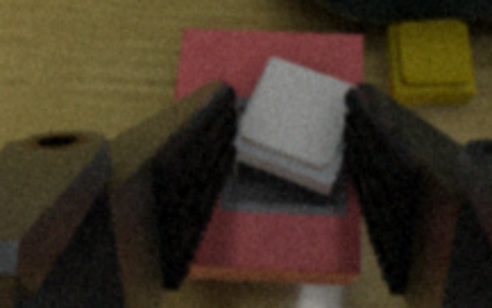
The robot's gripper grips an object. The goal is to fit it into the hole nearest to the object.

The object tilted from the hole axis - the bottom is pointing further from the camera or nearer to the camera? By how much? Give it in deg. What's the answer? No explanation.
0°
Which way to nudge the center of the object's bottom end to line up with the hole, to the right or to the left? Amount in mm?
Left, 4.1 mm
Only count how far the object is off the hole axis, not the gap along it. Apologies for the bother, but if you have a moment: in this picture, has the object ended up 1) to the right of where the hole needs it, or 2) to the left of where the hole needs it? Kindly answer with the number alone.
1
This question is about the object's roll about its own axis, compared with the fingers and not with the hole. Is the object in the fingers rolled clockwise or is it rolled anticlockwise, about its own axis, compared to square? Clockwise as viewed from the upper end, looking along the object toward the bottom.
Clockwise
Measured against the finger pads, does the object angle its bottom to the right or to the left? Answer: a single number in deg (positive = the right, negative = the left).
1
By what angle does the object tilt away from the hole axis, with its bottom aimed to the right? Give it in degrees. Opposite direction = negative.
-1
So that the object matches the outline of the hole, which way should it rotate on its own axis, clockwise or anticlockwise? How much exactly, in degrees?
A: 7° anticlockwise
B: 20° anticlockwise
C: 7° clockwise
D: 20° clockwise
B
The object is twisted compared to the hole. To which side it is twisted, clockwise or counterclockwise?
Clockwise
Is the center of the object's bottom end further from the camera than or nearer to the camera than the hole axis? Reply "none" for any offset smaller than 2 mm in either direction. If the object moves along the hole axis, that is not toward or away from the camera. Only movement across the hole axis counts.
Further
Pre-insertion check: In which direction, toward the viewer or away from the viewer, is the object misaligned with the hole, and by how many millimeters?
Away from the viewer, 5.1 mm
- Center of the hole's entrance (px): (286, 154)
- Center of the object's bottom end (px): (299, 132)
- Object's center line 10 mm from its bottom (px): (299, 117)
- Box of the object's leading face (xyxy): [231, 73, 364, 196]
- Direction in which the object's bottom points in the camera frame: [0.00, 0.27, 0.96]
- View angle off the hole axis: 23°
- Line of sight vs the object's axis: 26°
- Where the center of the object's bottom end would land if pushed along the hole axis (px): (299, 138)
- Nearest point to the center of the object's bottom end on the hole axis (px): (286, 148)
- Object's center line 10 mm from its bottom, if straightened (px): (299, 117)
